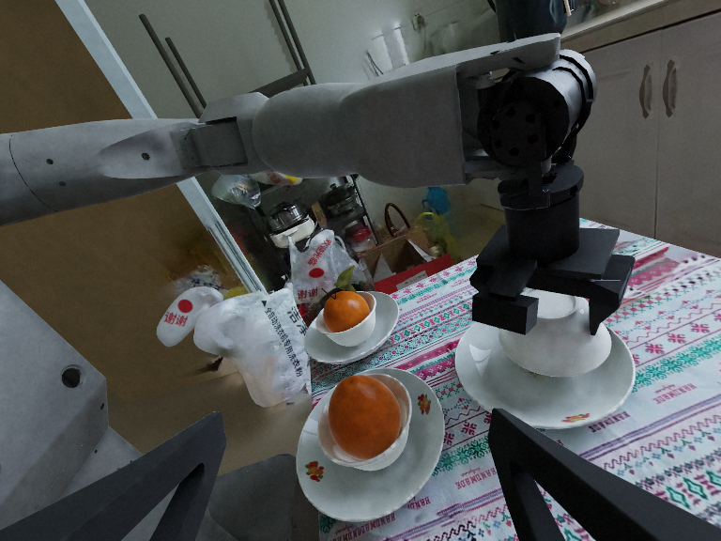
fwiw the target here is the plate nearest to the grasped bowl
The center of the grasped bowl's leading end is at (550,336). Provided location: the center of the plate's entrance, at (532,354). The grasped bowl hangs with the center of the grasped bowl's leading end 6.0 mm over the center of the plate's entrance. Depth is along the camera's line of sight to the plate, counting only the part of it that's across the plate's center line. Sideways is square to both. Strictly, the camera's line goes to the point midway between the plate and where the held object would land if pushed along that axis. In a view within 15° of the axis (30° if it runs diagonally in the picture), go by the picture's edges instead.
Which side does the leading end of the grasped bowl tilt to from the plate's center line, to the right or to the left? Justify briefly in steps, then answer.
Leading end at (550,336)
50 mm back along its center line: (548,305)
If it were straight, that would be at (546,303)
The difference has a component of 2.3 px to the right
At about 1.06 px/mm, that's 2.3 / 1.06 = 2.2 mm
Its rear end leans asin(2.2 / 50) = 3° that way, so its leading end points to the left
So: left

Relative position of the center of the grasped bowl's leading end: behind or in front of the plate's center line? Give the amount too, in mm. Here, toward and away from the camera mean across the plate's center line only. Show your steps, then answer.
Leading end at (550,336), plate at (532,354)
Gap along the axis ≈ 6.0 mm
Pushed straight in, it lands at (551,340)
Its miss has a component of 14.2 px away from the viewer
Scale that way ≈ 0.65 px/mm
Offset = 14.2 / 0.65 = 21.8 mm
So: 21.8 mm behind

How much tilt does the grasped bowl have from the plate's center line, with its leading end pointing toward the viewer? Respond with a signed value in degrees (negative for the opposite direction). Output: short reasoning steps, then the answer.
Leading end at (550,336)
50 mm back along its center line: (548,305)
If it were straight, that would be at (546,303)
The difference has a component of 2.0 px toward the viewer
At about 0.6 px/mm, that's 2.0 / 0.6 = 3.3 mm
Its rear end leans asin(3.3 / 50) = 4° that way, so its leading end points away from the viewer
So: -4

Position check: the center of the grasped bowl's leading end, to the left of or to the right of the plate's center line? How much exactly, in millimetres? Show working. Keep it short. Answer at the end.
Leading end at (550,336), plate at (532,354)
Gap along the axis ≈ 6.0 mm
Pushed straight in, it lands at (551,340)
Its miss has a component of 20.4 px to the right
Scale that way ≈ 0.99 px/mm
Offset = 20.4 / 0.99 = 20.6 mm
So: 20.6 mm right

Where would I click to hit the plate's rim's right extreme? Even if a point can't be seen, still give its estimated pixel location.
(629,353)

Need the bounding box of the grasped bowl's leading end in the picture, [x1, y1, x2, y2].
[498, 303, 611, 377]

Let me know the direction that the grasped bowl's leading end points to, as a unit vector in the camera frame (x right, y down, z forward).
[0.35, 0.79, 0.51]

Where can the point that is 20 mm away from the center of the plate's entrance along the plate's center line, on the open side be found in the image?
(530,342)

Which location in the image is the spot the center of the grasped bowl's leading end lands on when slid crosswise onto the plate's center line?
(532,350)
